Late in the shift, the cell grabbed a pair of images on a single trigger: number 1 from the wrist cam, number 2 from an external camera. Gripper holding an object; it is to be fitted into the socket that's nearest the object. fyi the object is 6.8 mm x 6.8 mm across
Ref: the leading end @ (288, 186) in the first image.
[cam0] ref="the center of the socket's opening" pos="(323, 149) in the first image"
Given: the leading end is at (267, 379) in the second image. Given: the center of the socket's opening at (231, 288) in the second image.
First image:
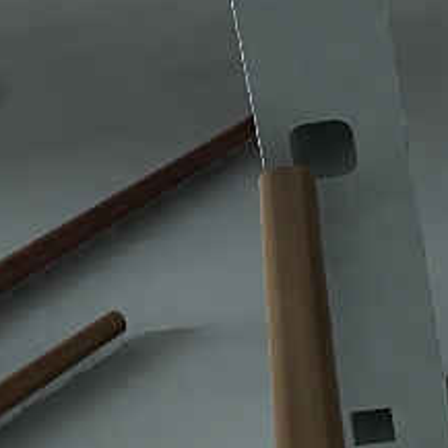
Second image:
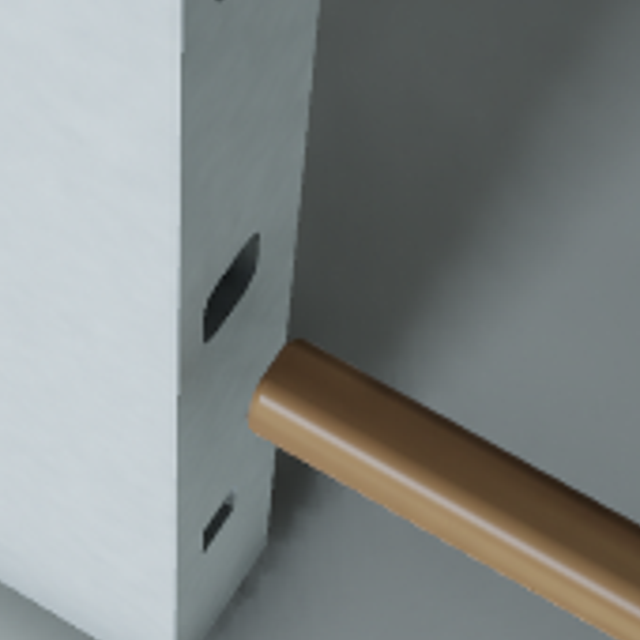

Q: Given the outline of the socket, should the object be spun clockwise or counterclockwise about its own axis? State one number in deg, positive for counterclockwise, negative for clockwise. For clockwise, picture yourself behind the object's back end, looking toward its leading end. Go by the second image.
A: +2
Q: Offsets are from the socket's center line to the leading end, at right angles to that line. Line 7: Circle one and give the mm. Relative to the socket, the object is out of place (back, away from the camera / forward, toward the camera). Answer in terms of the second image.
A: Forward, toward the camera, 1 mm
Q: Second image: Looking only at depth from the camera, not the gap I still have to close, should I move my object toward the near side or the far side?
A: Toward the far side.
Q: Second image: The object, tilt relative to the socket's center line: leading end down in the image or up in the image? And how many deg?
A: up, 1°
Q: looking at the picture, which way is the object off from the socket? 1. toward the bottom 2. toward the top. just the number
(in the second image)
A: 1
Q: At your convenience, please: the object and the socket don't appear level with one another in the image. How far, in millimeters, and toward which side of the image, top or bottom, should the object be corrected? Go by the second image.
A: Toward the top, 5 mm
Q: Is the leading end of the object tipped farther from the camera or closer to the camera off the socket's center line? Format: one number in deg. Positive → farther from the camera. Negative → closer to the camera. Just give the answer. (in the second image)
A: -4
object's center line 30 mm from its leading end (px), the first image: (301, 339)
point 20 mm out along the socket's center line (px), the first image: (329, 232)
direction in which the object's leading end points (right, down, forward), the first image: [0.04, -0.49, 0.87]
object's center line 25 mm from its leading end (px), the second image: (574, 552)
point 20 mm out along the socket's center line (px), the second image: (470, 416)
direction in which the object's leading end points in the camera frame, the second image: [-0.84, -0.49, 0.25]
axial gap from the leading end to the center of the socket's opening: 6 mm
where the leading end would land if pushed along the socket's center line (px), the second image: (198, 341)
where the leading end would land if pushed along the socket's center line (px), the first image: (287, 163)
